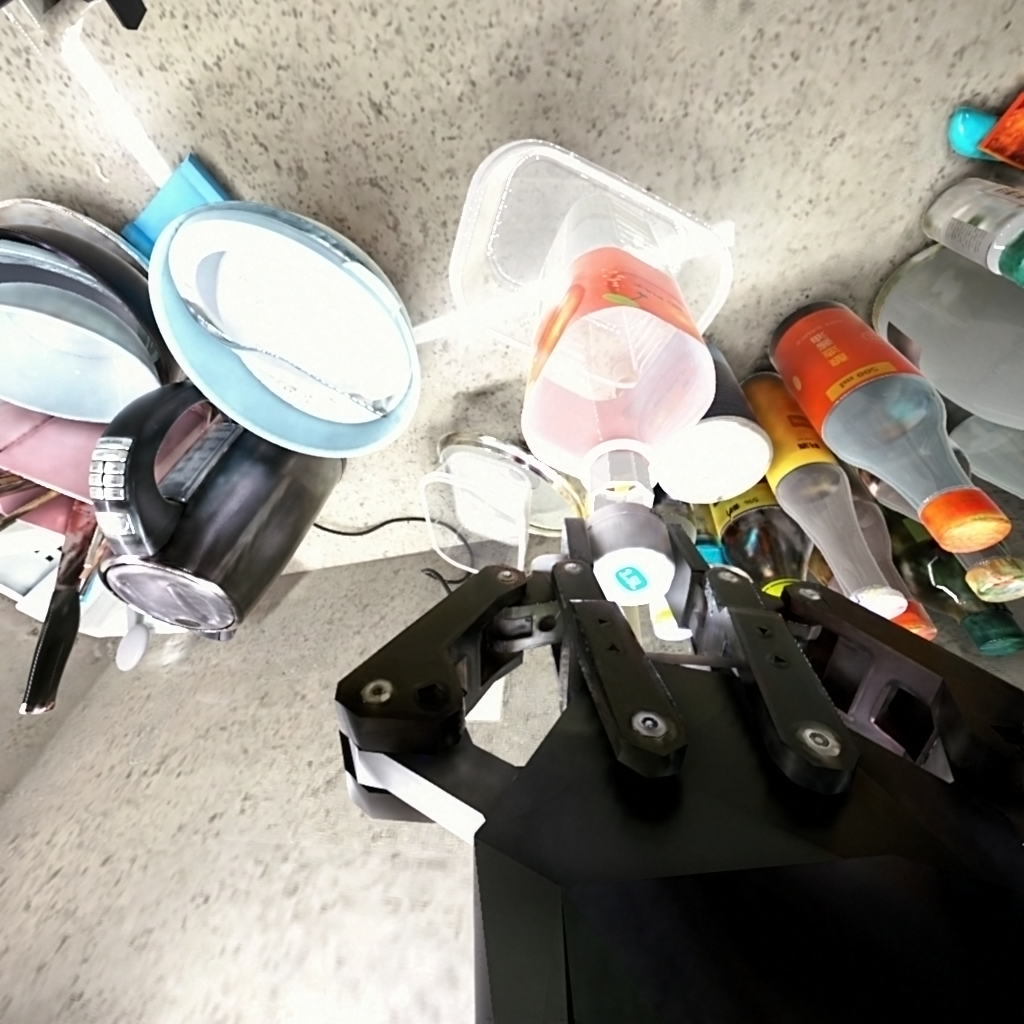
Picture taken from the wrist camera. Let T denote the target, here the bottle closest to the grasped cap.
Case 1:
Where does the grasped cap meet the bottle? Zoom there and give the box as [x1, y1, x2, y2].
[530, 460, 700, 630]
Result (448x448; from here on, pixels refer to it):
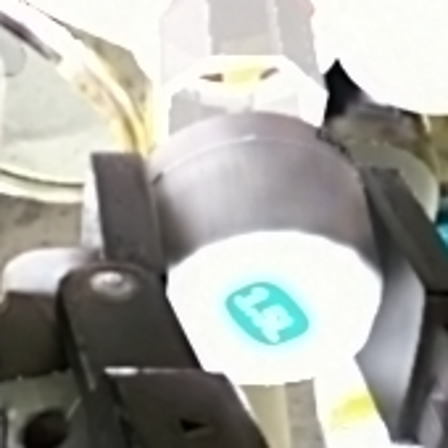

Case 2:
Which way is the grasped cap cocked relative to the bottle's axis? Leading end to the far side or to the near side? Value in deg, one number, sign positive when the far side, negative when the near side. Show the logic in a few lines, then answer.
Leading end at (245, 195)
20 mm back along its center line: (264, 301)
If it were straight, that would be at (257, 310)
The difference has a component of 8.1 px to the near side
At about 4.61 px/mm, that's 8.1 / 4.61 = 1.8 mm
Its tail end leans asin(1.8 / 20) = 5° that way, so its leading end points to the far side
So: 5

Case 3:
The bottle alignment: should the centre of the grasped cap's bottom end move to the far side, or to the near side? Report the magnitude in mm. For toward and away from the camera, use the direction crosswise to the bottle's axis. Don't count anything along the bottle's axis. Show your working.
Leading end at (245, 195), bottle at (238, 116)
Gap along the axis ≈ 14.0 mm
Pushed straight on, it lands at (238, 125)
Its miss has a component of 8.6 px to the far side
Scale that way ≈ 4.71 px/mm
Offset = 8.6 / 4.71 = 1.8 mm
So: 1.8 mm to the near side

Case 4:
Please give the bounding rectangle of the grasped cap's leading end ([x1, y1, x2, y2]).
[133, 110, 361, 270]

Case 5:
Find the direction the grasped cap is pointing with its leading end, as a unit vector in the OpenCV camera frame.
[0.07, -0.65, 0.76]

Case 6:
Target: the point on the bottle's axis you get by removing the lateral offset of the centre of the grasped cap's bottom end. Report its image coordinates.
(245, 186)
